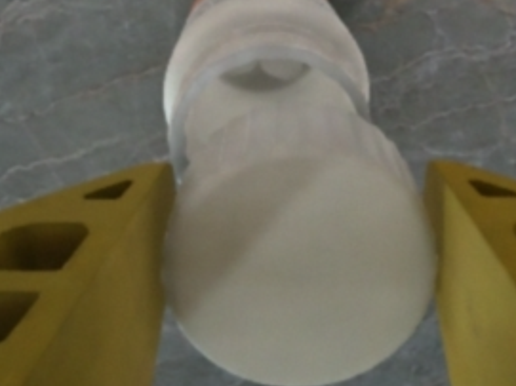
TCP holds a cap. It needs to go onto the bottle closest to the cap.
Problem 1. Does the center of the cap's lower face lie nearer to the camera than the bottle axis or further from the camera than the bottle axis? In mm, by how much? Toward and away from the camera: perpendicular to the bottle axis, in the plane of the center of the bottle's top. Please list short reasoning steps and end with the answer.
Leading end at (297, 213), bottle at (272, 144)
Gap along the axis ≈ 2.7 mm
Pushed straight on, it lands at (296, 204)
Its miss has a component of 62.8 px further from the camera
Scale that way ≈ 5.2 px/mm
Offset = 62.8 / 5.2 = 12.1 mm
Final answer: further, 12.1 mm
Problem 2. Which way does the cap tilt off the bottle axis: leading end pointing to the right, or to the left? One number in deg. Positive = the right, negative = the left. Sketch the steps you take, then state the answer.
Leading end at (297, 213)
10 mm back along its center line: (299, 251)
If it were straight, that would be at (302, 251)
The difference has a component of 3.4 px to the left
At about 6.43 px/mm, that's 3.4 / 6.43 = 0.5 mm
Its tail end leans asin(0.5 / 10) = 3° that way, so its leading end points to the right
Final answer: 3
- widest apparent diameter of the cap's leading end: 240 px
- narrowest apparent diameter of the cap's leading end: 215 px
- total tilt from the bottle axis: 3°
